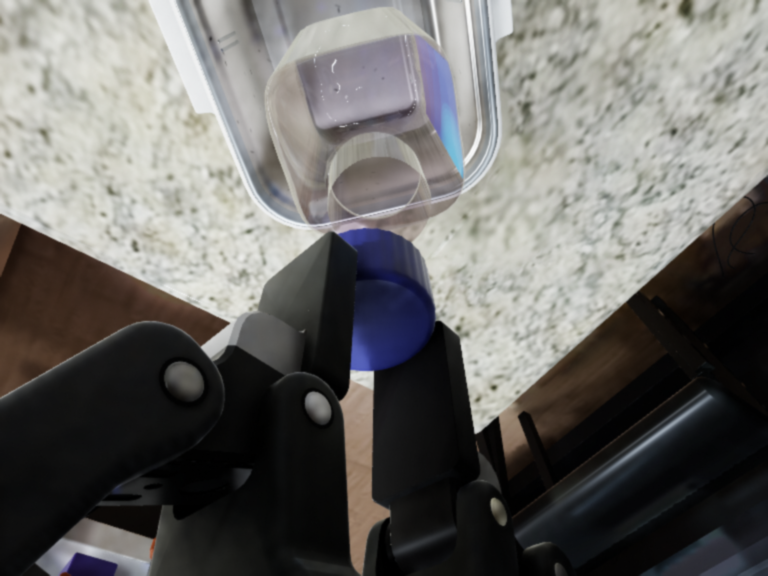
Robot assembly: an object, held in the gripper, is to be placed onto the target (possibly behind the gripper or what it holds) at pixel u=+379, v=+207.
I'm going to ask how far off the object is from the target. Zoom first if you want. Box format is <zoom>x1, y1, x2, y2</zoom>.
<zoom>230, 80, 550, 400</zoom>
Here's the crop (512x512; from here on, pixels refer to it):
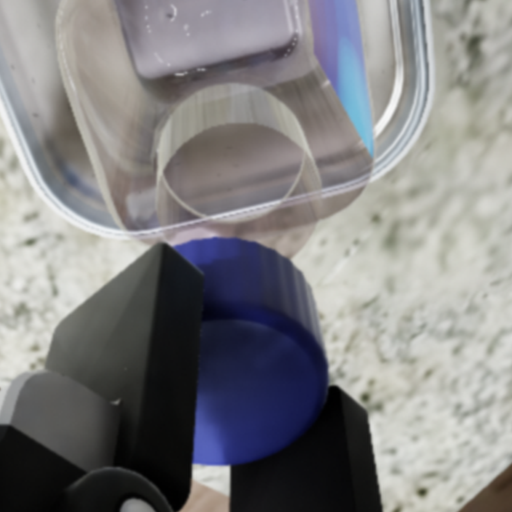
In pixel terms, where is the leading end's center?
(217, 323)
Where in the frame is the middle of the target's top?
(239, 203)
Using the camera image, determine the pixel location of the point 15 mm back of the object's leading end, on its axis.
(222, 387)
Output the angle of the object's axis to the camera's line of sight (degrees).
37°
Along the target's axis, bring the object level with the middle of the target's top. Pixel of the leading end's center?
(215, 292)
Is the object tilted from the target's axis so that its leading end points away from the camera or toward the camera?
Toward
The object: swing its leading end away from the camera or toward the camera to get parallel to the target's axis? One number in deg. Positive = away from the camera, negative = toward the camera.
5
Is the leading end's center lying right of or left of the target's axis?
Left
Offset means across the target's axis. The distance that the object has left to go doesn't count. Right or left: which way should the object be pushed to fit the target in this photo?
It should be pushed to the right.
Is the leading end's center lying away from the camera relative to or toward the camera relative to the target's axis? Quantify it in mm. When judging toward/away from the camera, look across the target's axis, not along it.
Away, 15.2 mm
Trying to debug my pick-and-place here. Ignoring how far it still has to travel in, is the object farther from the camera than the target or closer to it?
Farther
